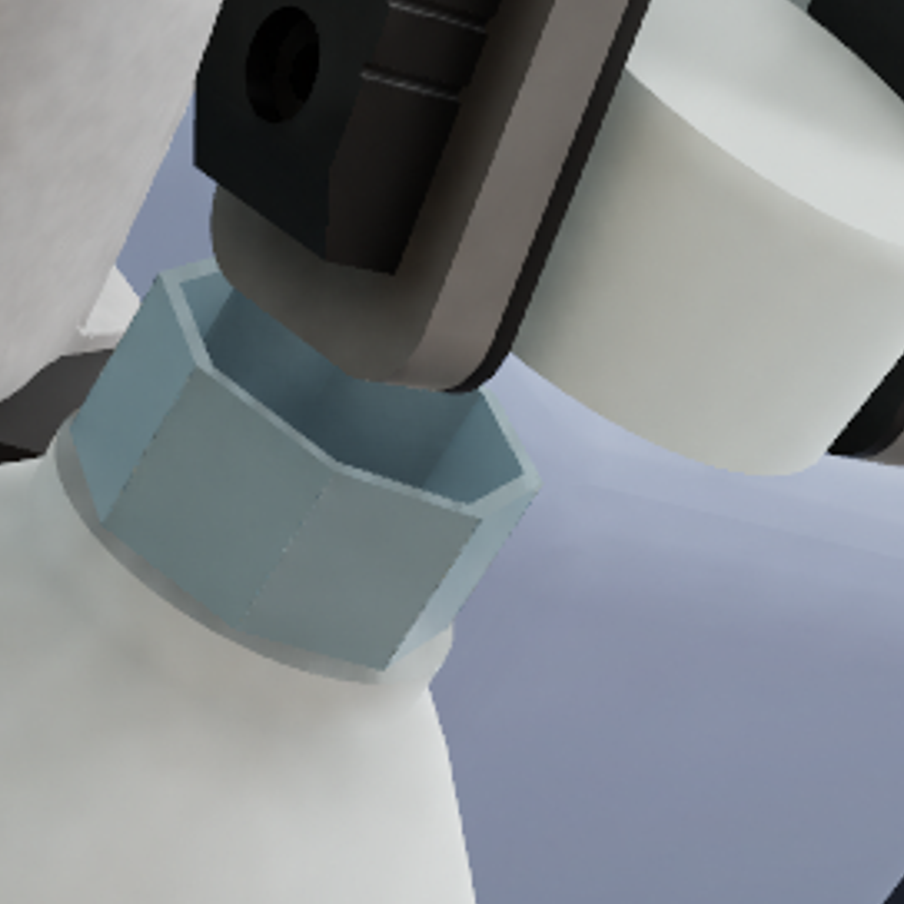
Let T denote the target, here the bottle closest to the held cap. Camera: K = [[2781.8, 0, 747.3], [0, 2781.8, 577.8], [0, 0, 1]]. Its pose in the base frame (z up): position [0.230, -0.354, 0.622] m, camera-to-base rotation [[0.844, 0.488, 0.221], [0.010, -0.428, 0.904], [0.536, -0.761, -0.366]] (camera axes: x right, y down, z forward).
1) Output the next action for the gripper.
Swing the held cap's back end 3° to the left and 4° further from the camera, pivoting on its lower end. Move the held cap 10.5 mm to the left and 11.5 mm further from the camera. Then guide it straight on.
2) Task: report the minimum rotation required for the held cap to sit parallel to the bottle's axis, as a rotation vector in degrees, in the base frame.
[-4, -3, 0]
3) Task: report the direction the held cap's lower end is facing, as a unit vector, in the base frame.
[-0.05, 0.07, -1.00]
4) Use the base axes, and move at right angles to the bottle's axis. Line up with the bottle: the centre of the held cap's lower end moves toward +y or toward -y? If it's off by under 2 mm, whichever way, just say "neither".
+y
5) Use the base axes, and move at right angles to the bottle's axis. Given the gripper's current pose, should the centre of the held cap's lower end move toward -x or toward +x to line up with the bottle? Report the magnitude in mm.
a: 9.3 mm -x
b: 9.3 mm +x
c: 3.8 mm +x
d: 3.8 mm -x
a
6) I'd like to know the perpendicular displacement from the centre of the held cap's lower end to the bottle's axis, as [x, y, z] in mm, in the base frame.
[-9.3, 12.5, 0.0]
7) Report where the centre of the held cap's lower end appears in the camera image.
(603,281)
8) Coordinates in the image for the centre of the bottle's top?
(355,380)
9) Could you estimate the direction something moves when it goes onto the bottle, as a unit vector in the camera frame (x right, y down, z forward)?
[-0.54, 0.76, 0.37]
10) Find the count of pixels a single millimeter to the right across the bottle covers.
14.4
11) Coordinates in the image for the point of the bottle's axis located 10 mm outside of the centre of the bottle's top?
(425,265)
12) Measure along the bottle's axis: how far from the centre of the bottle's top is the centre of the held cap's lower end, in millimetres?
19.8 mm
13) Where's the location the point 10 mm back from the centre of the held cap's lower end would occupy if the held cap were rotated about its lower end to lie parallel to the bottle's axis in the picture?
(685,154)
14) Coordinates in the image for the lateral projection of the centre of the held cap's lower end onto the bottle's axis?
(496,149)
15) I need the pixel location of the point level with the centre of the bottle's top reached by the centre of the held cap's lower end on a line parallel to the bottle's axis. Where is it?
(451,517)
